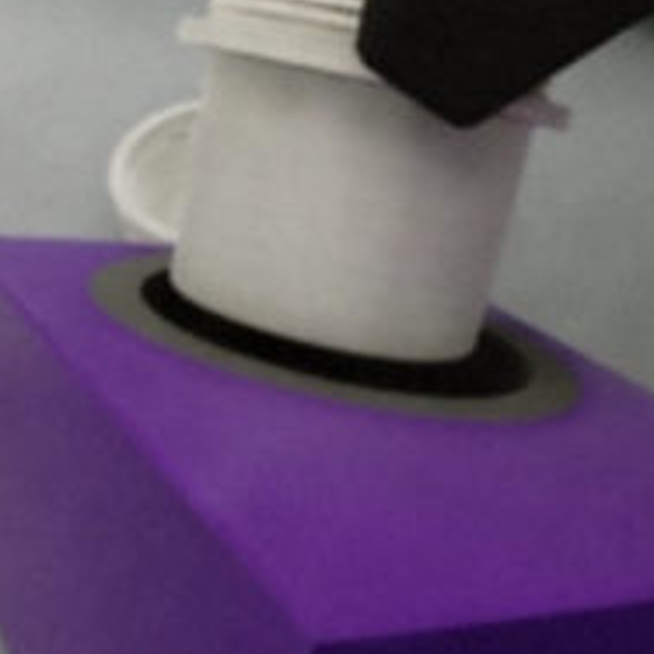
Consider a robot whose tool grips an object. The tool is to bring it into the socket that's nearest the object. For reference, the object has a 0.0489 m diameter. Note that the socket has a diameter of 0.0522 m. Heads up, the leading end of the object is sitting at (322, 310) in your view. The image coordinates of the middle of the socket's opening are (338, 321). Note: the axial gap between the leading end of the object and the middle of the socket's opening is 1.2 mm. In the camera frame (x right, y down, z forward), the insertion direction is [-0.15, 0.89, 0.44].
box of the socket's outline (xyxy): [140, 264, 533, 398]
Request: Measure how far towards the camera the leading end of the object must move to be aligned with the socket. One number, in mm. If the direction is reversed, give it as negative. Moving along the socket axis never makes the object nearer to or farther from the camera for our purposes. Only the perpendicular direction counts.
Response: -1.0
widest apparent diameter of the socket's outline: 404 px
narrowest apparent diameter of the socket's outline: 101 px
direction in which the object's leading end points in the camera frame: [-0.17, 0.89, 0.41]
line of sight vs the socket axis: 76 degrees
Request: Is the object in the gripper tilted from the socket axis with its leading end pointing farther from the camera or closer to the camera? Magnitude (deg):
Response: closer, 2 degrees
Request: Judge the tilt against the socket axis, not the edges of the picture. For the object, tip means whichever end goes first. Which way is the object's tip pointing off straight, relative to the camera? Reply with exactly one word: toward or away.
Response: toward
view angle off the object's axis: 78 degrees
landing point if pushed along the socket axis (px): (320, 319)
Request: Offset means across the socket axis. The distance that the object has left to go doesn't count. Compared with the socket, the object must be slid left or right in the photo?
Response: Right
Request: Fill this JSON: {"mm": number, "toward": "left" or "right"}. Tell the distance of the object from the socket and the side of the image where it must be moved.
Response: {"mm": 2.4, "toward": "right"}
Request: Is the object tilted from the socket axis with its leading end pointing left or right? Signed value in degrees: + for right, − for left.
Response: -1
